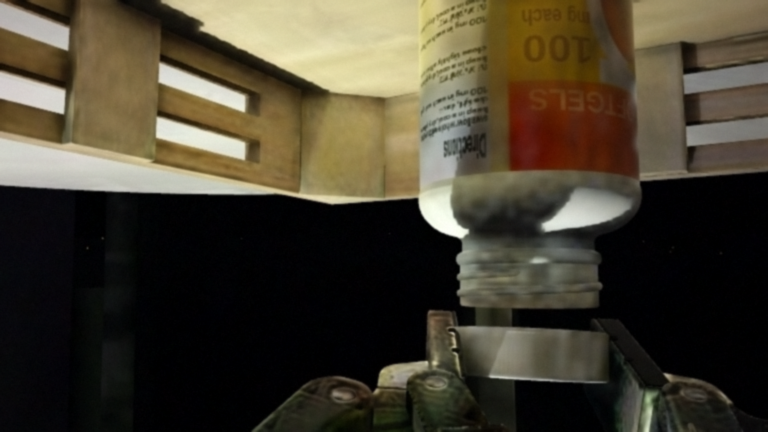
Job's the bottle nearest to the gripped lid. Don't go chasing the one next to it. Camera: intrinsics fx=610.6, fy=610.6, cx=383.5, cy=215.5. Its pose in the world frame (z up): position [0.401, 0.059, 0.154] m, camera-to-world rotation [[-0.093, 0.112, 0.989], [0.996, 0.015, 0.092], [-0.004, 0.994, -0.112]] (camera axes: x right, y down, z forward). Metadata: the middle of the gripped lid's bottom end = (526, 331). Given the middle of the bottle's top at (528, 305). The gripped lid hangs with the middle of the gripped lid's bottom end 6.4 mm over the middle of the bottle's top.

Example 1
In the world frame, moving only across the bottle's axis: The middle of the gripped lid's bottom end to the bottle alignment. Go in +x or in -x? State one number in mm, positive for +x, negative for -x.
-0.1
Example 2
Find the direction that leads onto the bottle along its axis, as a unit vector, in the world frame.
[0.00, 0.00, -1.00]
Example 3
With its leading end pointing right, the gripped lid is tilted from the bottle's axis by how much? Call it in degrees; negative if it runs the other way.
1
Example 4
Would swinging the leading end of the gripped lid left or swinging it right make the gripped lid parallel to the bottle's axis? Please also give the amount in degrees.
left, 1°
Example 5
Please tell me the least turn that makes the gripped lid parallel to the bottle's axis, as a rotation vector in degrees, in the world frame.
[-3, 6, 0]
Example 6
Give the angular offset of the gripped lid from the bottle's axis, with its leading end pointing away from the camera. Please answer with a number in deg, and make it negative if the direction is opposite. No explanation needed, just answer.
6
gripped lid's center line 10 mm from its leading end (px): (526, 371)
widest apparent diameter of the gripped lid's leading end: 160 px
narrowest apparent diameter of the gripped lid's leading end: 7 px
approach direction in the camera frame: [0.00, -0.99, 0.11]
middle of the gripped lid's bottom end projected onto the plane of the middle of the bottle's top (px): (526, 305)
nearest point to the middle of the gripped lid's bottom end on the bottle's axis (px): (528, 331)
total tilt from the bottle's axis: 6°
